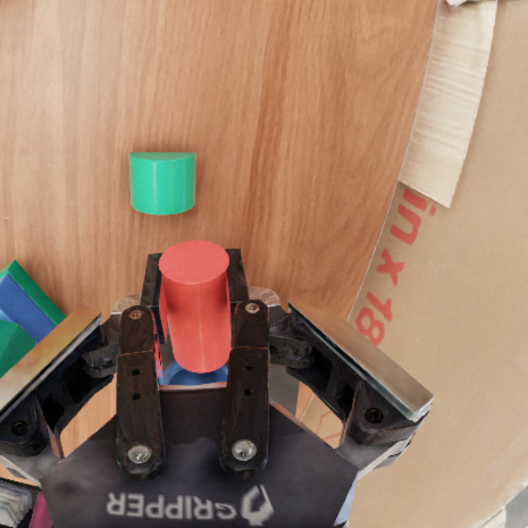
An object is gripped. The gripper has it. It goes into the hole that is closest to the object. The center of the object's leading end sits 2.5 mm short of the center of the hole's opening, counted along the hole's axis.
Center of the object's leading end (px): (202, 350)
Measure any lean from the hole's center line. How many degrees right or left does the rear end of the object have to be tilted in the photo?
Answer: 6° right.
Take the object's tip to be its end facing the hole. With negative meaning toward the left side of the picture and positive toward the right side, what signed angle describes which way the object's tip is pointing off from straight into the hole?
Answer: +6°
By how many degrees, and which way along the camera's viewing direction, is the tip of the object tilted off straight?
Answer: 6° toward the camera
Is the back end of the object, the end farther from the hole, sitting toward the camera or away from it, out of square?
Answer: Away from it
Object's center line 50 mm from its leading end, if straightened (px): (207, 288)
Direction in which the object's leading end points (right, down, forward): [0.06, 0.84, 0.54]
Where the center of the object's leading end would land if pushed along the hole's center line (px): (201, 353)
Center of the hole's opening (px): (197, 382)
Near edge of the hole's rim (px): (195, 410)
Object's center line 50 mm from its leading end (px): (195, 279)
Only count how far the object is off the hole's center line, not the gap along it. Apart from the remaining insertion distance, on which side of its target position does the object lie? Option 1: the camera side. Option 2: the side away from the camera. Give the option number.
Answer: 2
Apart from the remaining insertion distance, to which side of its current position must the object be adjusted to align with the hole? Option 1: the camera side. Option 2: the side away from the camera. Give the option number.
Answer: 1
